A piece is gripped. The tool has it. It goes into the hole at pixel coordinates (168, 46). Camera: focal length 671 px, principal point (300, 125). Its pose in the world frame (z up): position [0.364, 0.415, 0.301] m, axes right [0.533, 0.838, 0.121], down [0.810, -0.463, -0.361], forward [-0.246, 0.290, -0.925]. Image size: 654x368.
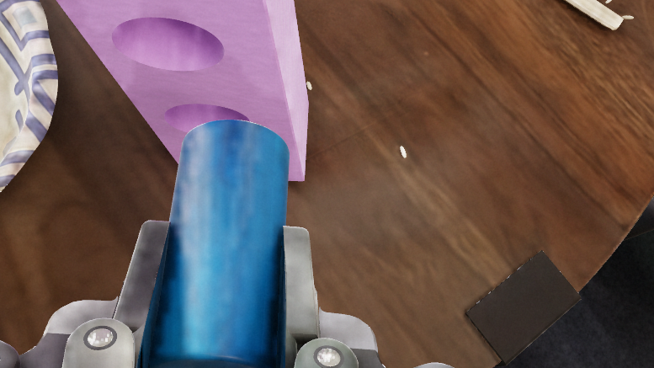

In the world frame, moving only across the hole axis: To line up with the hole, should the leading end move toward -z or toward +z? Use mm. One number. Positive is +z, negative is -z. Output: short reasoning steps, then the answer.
Move to the right ≈ -21.6 mm, along [0.58, 0.81, -0.06]
Move away from the viewer ≈ 0.6 mm, along [-0.04, -0.05, -1.00]
z: -21.6 × -0.06 + 0.6 × -1.0 = 0.7 mm
=> 0.7
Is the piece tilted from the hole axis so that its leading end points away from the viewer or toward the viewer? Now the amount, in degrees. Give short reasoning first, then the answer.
If it were straight, the piece would be seen about 71° from end-on
It's seen about 57° from end-on
Its tail end leans 71 - 57 = 14° toward the viewer, so its leading end points away from the viewer
=> 14° away
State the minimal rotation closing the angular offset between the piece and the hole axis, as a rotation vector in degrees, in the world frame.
[8, 11, 1]
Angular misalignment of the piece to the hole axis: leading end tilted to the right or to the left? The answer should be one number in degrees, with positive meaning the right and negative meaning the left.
2
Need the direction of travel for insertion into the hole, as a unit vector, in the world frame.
[-0.81, 0.58, 0.00]
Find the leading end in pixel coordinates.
(236, 149)
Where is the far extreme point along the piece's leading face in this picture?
(230, 176)
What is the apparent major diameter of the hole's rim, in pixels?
114
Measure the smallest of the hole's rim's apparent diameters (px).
51
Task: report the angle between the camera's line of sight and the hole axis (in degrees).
63
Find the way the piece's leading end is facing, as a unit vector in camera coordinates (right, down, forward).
[0.04, -0.81, 0.58]
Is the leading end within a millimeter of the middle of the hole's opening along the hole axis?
no
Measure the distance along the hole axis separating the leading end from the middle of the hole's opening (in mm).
28.5
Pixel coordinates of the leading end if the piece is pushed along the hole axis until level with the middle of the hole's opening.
(245, 55)
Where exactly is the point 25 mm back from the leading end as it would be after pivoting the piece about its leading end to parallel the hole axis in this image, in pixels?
(227, 240)
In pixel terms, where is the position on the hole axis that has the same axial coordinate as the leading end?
(155, 140)
